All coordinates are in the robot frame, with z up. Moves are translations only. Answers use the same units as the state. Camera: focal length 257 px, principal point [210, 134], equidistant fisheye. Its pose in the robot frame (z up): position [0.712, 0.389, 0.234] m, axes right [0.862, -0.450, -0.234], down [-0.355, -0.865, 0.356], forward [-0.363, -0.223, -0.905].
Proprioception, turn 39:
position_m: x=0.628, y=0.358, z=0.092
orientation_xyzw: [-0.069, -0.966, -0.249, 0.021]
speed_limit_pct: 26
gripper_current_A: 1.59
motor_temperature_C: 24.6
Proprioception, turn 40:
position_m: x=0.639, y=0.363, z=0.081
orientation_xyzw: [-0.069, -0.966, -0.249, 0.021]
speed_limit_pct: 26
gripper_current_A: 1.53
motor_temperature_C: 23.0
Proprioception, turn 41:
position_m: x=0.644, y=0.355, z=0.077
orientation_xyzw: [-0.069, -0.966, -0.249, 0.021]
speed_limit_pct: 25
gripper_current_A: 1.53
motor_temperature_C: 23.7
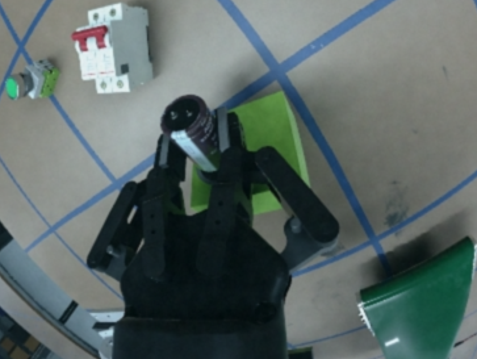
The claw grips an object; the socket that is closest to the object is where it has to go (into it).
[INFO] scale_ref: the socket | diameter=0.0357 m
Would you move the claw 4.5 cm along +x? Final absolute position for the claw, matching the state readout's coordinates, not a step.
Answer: x=0.689, y=0.355, z=0.077
